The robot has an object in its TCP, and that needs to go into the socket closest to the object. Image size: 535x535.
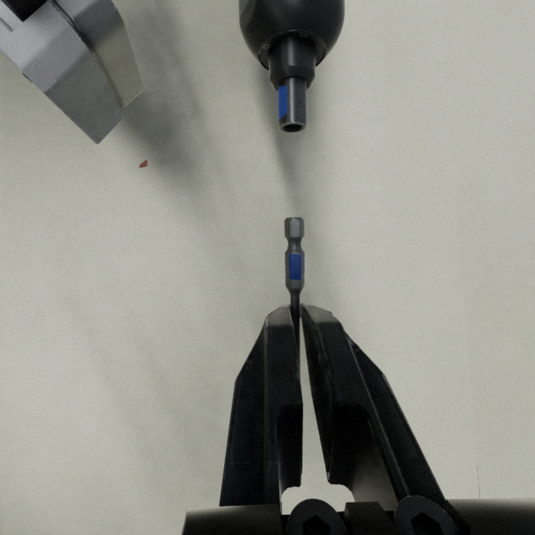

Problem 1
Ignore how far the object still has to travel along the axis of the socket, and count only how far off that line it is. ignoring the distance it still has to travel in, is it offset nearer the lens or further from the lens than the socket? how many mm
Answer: nearer the lens, 6 mm
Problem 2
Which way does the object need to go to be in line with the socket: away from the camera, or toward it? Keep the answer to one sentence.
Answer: It needs to go away from the camera.
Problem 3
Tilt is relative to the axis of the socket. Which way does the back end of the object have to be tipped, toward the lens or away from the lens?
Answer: Toward the lens
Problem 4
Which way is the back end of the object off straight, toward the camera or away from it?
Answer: Away from the camera, by 4°.
